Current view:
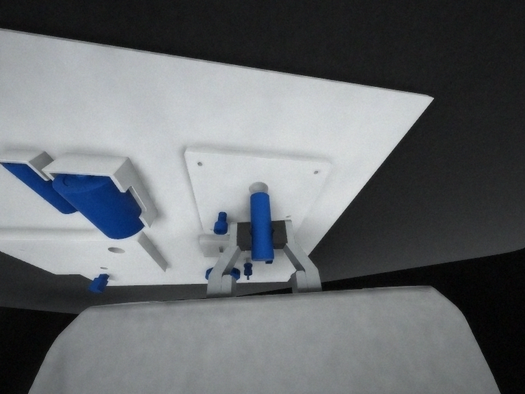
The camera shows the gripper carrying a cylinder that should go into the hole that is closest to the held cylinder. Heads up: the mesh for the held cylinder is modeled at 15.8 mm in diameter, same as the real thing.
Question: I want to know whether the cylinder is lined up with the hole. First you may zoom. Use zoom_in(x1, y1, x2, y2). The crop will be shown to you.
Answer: zoom_in(200, 180, 320, 300)
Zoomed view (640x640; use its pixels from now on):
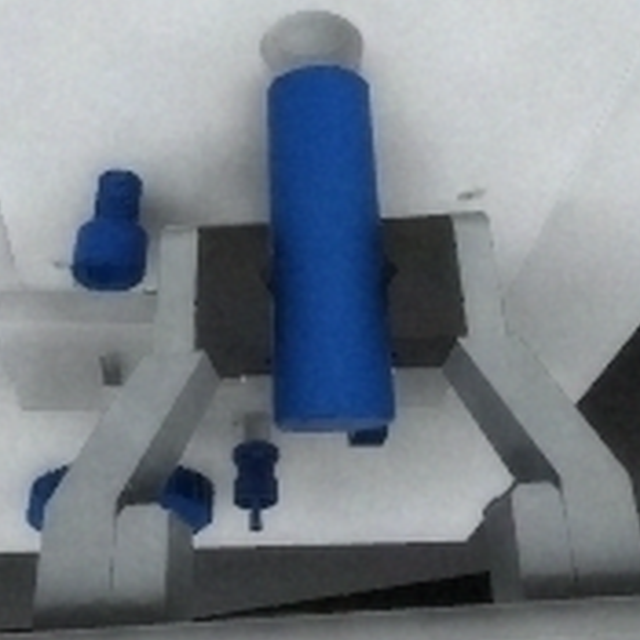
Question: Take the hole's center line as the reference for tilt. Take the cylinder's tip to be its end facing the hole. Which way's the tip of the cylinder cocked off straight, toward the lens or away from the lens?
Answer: Toward
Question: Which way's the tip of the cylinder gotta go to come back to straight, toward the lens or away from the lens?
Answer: Away
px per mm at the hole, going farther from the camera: 4.4
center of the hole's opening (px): (312, 49)
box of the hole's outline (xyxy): [260, 11, 363, 84]
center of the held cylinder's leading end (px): (318, 89)
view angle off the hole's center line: 44°
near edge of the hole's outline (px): (309, 11)
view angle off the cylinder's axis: 62°
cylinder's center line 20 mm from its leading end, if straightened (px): (324, 193)
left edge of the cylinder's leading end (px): (266, 91)
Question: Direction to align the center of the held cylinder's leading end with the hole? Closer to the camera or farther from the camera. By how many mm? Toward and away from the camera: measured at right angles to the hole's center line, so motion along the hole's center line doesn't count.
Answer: 1 mm farther
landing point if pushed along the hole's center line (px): (315, 46)
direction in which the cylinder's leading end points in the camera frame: [-0.05, -0.88, 0.47]
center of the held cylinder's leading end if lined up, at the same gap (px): (314, 93)
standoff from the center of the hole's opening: 10 mm
